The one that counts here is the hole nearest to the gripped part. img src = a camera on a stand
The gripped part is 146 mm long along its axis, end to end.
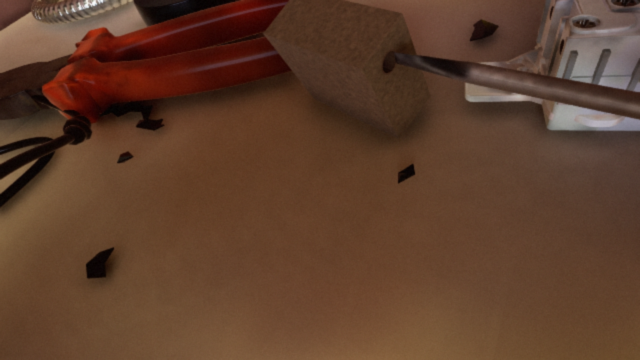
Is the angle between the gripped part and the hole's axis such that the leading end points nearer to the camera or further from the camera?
nearer
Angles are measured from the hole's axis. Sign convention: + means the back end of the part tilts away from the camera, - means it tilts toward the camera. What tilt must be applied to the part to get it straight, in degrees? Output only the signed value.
-7.4
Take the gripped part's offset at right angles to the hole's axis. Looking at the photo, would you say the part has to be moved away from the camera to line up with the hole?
Yes
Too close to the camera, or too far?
Too close.
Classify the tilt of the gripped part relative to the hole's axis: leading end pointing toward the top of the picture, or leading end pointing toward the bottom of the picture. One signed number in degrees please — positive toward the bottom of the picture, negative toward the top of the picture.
5.4
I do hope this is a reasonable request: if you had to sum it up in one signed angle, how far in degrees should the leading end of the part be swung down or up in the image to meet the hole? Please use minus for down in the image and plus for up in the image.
+5.4°
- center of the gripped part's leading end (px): (395, 58)
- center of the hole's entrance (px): (389, 62)
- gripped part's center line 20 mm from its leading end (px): (471, 72)
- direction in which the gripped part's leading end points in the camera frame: [-0.78, -0.35, 0.52]
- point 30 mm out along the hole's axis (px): (495, 96)
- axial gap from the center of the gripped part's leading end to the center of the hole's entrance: 2 mm
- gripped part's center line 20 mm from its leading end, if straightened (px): (464, 79)
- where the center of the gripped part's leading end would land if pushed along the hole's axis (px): (388, 55)
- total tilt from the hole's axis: 9.2°
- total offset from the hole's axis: 2 mm
